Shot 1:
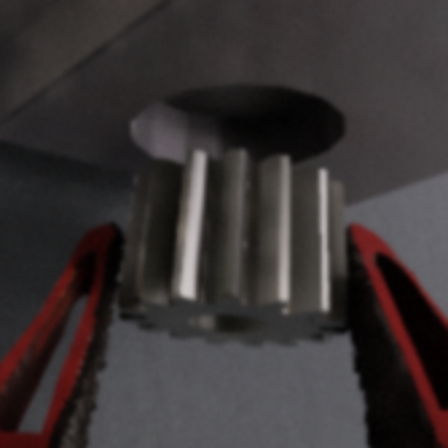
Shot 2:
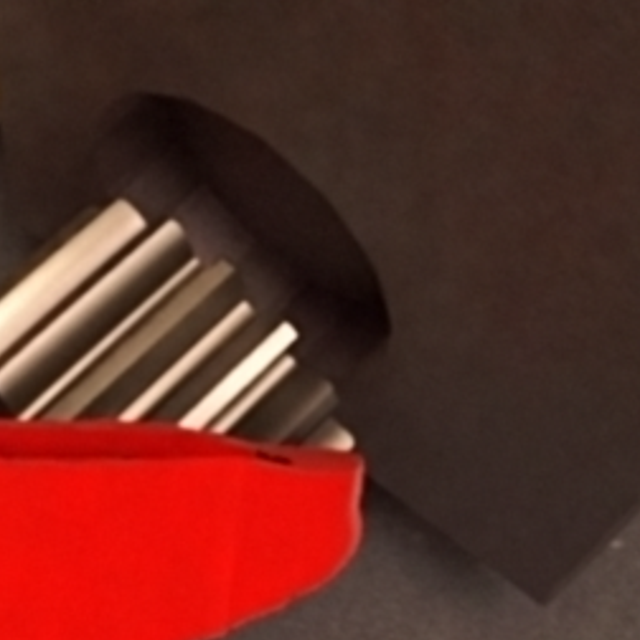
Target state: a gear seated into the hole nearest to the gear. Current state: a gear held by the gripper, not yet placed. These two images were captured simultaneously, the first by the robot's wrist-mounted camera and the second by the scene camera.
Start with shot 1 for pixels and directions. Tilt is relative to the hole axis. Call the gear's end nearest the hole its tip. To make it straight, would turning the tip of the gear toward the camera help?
Yes

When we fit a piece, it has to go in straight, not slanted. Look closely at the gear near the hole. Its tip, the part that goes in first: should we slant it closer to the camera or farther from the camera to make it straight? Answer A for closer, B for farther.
A

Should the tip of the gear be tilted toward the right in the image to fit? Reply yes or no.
no

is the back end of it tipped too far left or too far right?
left

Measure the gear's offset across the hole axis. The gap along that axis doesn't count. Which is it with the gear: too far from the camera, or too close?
Too far from the camera, 7.4 mm.
